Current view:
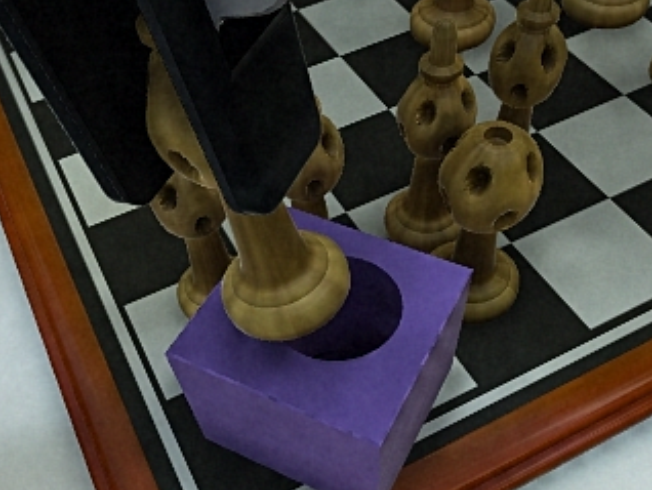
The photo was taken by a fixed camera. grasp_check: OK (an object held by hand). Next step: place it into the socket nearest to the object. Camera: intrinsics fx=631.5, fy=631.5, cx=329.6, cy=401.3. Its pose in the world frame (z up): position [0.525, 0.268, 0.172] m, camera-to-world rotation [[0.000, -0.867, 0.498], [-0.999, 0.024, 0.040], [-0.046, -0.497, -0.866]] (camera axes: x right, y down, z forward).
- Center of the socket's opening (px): [336, 305]
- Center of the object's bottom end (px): [289, 293]
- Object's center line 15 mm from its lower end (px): [267, 240]
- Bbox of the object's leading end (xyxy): [229, 248, 351, 343]
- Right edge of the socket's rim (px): [402, 298]
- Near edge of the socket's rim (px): [343, 360]
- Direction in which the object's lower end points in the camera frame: [0.22, 0.54, 0.81]
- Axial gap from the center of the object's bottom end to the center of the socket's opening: 9.7 mm
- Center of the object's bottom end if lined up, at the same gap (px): [334, 277]
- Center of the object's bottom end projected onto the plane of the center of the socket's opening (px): [293, 321]
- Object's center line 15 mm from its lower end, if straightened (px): [281, 242]

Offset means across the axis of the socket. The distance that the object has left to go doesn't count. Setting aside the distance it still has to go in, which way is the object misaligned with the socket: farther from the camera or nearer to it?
Nearer

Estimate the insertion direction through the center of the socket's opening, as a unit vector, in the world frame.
[0.00, 0.00, -1.00]

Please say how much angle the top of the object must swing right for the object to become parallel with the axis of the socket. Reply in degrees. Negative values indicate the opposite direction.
10

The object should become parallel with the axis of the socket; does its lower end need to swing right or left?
Left

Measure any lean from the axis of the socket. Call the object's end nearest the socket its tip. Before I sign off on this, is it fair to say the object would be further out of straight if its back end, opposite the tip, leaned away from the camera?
Yes

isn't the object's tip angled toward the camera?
yes

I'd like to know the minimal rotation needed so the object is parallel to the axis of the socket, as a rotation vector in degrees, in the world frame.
[10, -4, 0]

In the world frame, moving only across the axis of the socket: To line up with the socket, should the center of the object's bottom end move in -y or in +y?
-y

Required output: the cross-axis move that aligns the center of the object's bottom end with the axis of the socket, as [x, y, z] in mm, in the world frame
[4.0, -9.7, 0.0]
